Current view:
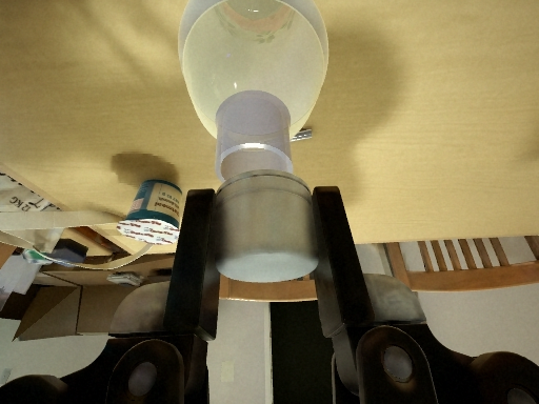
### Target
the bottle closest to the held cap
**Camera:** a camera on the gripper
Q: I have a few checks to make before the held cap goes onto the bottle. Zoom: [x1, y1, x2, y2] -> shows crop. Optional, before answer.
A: [160, 100, 340, 280]
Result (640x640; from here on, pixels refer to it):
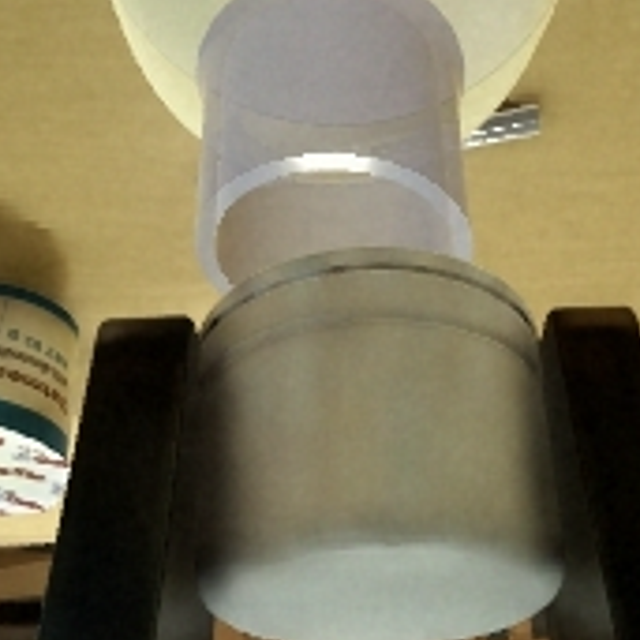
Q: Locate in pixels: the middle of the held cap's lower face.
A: [366, 351]
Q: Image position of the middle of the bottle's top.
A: [336, 257]
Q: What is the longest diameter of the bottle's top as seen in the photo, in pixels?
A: 281
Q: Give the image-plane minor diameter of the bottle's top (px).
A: 180
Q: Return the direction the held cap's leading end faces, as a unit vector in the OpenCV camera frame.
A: [-0.04, -0.84, 0.53]
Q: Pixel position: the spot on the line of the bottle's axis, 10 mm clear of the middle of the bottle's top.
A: [336, 350]
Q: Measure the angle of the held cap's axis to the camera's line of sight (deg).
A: 57
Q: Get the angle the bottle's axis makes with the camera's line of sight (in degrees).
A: 50
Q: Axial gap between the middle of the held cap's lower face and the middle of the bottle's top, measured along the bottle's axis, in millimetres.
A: 5.4 mm
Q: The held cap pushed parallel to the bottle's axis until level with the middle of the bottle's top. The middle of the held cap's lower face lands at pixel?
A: [365, 305]
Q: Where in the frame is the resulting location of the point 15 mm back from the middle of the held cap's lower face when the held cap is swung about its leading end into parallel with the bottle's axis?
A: [370, 500]
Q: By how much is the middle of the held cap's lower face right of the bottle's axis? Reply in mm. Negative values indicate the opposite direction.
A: +2.7
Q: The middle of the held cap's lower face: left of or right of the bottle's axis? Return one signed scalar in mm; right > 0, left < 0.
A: +2.7
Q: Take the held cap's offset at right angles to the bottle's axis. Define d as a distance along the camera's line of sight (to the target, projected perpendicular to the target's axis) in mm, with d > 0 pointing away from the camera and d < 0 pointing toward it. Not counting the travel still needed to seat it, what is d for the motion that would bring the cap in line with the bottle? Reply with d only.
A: -7.2
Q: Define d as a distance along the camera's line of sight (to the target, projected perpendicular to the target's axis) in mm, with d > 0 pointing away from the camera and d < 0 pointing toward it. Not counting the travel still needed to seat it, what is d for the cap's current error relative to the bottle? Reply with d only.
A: 7.2
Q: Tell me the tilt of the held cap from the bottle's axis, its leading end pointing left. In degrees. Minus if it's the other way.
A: +1
